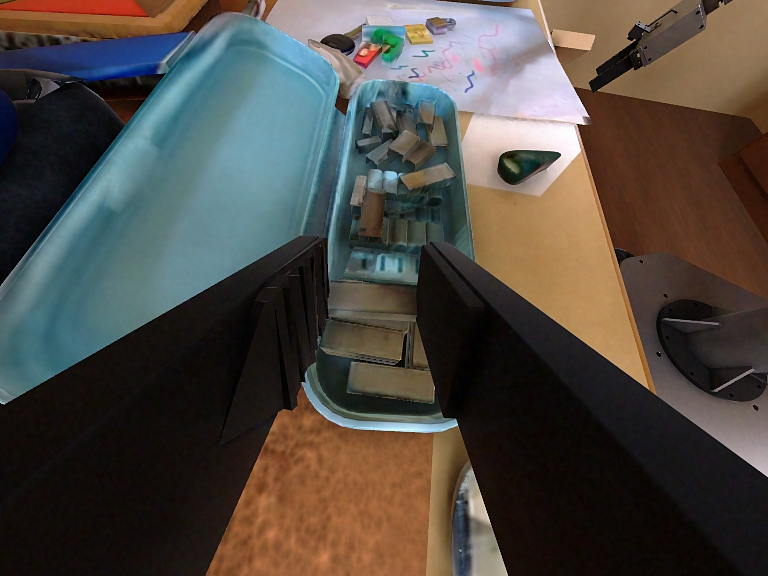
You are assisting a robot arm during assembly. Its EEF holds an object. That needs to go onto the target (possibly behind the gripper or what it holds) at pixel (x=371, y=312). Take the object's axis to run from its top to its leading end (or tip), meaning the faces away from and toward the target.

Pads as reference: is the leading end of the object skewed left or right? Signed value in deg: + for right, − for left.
-0.1
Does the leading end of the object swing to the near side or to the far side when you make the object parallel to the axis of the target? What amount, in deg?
Far side, 5.3 degrees
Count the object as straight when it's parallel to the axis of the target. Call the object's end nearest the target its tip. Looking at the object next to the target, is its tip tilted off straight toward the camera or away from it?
Its tip is tilted off toward the camera.
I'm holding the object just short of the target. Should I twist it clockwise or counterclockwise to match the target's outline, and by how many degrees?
Clockwise, 5.8 degrees.
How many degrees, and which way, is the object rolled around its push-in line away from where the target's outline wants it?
5.8° counterclockwise.
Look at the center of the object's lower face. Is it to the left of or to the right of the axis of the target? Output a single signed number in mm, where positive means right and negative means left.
0.4
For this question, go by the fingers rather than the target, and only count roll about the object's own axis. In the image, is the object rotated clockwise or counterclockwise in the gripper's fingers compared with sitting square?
clockwise
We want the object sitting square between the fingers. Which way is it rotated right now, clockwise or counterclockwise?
Right now it's rotated clockwise, by 1.6°.
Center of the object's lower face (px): [373, 304]
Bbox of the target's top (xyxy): [329, 292, 411, 332]
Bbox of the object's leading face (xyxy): [328, 288, 415, 321]
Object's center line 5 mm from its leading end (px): [373, 298]
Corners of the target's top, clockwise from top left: [335, 292], [411, 305], [408, 332], [329, 318]
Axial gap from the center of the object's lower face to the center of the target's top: 8.6 mm
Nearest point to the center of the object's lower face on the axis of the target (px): [372, 305]
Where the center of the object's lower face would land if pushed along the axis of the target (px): [372, 311]
